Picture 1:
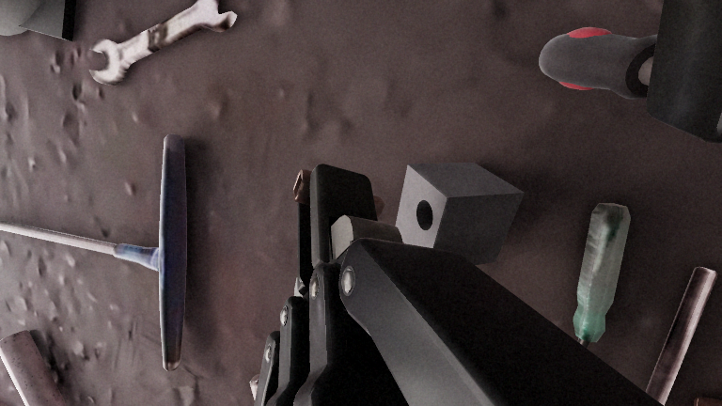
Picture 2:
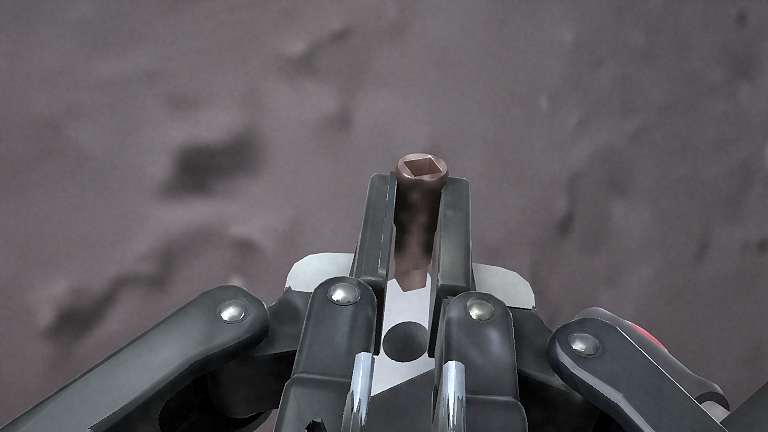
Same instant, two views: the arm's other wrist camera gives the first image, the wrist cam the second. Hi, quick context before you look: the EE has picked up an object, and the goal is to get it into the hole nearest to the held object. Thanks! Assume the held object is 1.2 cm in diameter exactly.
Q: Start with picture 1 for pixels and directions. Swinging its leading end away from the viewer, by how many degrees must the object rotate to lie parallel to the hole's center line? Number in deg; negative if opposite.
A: -6
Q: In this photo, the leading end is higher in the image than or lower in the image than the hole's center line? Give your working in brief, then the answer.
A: Leading end at (380, 207), hole at (424, 215)
Gap along the axis ≈ 21.4 mm
Pushed straight in, it lands at (426, 204)
Its miss has a component of 11.0 px toward the top of the picture
Scale that way ≈ 2.35 px/mm
Offset = 11.0 / 2.35 = 4.7 mm
So: higher
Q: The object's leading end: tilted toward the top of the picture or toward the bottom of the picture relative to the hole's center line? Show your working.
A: Leading end at (380, 207)
30 mm back along its center line: (308, 187)
If it were straight, that would be at (304, 212)
The difference has a component of 24.1 px toward the top of the picture
At about 2.77 px/mm, that's 24.1 / 2.77 = 8.7 mm
Its rear end leans asin(8.7 / 30) = 17° that way, so its leading end points toward the bottom of the picture
So: down
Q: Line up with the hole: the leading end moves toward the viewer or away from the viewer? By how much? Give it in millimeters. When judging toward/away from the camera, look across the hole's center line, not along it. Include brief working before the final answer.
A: Picture 1: leading end at (380, 207), hole at (424, 215)
Picture 2: leading end at (409, 282), hole at (406, 341)
Let g be the gap along the axis, d the offset away from picture 1's camera, and s the offset downward in picture 1
s ≈ -4.7 mm
In picture 1 it looks 16.8 mm out along the axis: 0.85 g + 0.52 d + 0.01 s = 16.8
In picture 2 it looks 5.3 mm across the axis (right is positive): -0.64 d - 0.77 s = 5.3
Solving: g = 21.4 mm, d = -2.6 mm
So: away, 2.6 mm
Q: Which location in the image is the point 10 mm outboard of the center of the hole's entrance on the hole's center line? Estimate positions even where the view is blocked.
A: (403, 217)
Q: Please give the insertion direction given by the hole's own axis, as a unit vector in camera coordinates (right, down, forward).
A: [0.94, -0.06, 0.34]
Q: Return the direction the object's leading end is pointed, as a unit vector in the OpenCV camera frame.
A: [0.88, 0.24, 0.41]
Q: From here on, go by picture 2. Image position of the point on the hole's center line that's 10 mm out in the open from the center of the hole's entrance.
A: (399, 319)
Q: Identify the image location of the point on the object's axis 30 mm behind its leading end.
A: (420, 181)
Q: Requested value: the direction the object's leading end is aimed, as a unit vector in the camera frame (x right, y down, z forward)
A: [-0.06, 0.81, 0.58]
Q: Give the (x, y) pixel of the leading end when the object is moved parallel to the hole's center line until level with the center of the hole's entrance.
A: (423, 332)
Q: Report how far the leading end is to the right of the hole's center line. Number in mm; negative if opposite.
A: 5.2
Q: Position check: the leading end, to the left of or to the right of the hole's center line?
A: right
